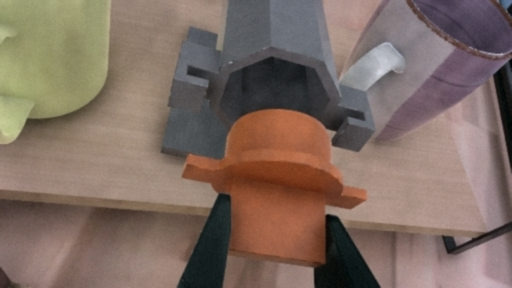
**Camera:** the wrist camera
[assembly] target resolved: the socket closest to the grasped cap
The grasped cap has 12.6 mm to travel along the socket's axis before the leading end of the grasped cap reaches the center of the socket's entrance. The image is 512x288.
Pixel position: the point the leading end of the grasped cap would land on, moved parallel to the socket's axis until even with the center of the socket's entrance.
(278, 111)
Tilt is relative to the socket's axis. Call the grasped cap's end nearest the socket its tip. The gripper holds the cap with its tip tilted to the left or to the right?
The tip is tilted to the right.
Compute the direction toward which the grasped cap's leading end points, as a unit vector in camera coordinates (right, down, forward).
[0.08, -0.88, 0.47]
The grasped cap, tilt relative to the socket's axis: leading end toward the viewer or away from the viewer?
toward
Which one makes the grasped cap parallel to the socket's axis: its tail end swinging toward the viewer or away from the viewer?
toward
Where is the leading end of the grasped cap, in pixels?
(279, 134)
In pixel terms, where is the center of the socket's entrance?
(274, 102)
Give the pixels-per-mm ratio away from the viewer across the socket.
1.9
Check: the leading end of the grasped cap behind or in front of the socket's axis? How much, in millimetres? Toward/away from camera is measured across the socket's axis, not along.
behind, 5 mm
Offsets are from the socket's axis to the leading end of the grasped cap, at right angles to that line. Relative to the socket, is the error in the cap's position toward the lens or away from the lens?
Away from the lens
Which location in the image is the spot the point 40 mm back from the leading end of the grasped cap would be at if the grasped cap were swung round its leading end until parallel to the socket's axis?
(282, 228)
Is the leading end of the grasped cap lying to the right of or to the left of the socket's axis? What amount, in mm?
right, 2 mm
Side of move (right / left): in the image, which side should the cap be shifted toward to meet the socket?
Left
